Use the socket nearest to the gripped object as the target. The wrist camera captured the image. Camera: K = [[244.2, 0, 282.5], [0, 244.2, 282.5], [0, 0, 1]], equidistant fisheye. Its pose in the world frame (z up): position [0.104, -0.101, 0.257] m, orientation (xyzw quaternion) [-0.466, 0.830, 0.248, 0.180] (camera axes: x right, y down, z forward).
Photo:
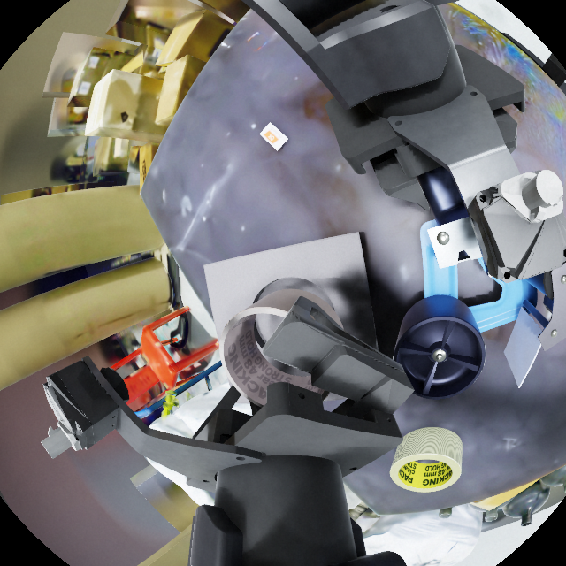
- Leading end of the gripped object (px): (294, 337)
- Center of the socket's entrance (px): (291, 321)
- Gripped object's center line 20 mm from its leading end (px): (286, 348)
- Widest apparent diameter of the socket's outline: 88 px
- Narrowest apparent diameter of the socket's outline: 84 px
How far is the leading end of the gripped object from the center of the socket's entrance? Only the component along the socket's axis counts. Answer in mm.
Can't tell exactly at this size: about 20 to 44 mm. A closer look would help.
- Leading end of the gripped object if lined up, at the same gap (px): (283, 329)
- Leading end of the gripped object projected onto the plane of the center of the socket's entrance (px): (301, 328)
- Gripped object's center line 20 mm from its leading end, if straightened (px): (289, 345)
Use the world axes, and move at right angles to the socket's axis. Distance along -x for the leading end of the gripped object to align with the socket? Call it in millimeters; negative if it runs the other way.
-10
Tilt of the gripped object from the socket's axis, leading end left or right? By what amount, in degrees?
7° right
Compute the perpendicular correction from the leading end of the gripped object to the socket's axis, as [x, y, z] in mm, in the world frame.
[10.3, 4.4, 1.7]
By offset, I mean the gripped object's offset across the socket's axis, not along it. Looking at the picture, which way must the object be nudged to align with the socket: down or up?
Up
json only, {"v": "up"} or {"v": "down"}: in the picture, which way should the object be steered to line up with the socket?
{"v": "up"}
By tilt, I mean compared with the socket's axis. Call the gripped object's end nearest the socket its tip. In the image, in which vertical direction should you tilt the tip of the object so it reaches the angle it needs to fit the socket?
Down
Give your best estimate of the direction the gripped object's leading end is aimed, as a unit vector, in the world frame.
[0.06, 0.18, -0.98]
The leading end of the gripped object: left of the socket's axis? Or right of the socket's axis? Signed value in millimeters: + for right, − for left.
9
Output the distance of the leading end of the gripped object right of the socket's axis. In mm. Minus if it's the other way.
9
